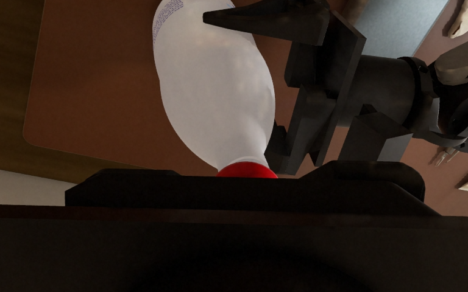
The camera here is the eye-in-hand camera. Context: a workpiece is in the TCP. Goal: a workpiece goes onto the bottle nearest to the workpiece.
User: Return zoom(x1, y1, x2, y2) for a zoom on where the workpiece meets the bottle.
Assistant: zoom(150, 110, 300, 260)
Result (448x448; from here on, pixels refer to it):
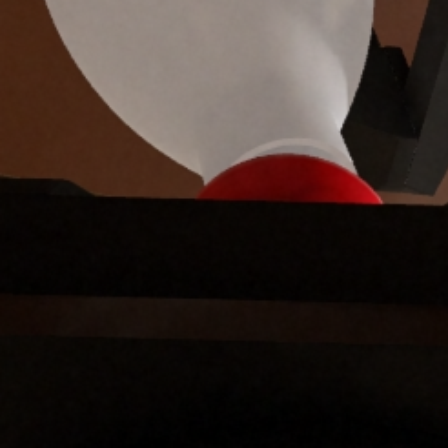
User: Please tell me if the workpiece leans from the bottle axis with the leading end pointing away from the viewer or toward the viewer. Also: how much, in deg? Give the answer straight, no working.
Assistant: away, 14°
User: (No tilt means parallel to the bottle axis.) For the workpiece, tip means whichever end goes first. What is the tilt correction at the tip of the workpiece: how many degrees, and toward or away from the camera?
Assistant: 14° toward the camera
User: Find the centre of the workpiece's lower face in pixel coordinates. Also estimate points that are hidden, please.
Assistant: (286, 250)
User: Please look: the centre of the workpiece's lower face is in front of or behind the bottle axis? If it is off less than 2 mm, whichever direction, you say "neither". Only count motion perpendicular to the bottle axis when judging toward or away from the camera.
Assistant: in front
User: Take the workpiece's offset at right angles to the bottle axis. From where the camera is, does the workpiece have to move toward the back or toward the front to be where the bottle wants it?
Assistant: back
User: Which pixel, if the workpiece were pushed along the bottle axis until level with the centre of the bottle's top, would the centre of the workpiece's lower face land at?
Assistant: (259, 161)
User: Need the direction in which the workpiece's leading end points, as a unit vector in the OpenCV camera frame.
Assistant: [0.03, -0.40, 0.92]
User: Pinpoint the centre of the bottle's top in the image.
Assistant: (286, 200)
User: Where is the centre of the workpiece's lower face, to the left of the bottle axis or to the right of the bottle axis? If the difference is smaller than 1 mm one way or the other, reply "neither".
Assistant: left
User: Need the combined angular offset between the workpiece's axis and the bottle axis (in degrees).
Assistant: 17°
